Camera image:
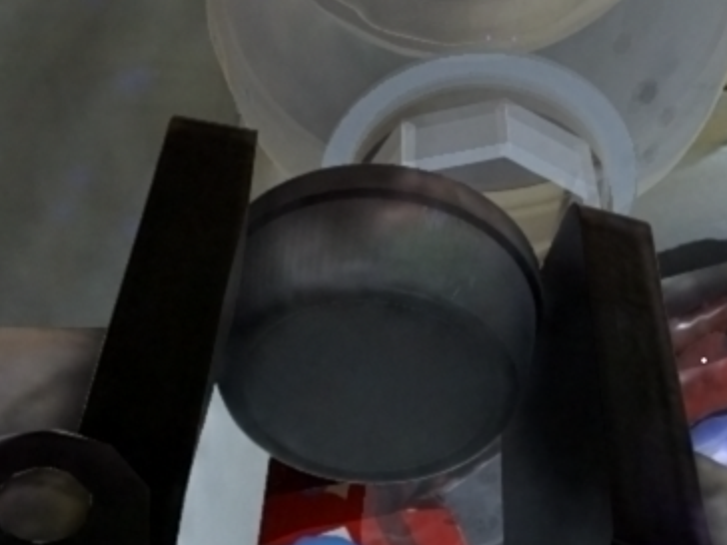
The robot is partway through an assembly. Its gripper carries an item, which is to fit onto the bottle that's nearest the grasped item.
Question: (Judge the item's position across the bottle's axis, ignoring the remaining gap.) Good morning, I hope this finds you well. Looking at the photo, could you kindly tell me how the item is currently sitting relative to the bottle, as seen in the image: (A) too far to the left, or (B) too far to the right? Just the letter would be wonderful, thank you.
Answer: A
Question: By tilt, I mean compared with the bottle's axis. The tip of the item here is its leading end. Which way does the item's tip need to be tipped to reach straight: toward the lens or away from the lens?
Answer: Away from the lens, by 3°.
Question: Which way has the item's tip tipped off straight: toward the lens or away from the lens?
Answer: Toward the lens, by 3°.
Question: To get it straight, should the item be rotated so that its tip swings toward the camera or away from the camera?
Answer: Away from the camera
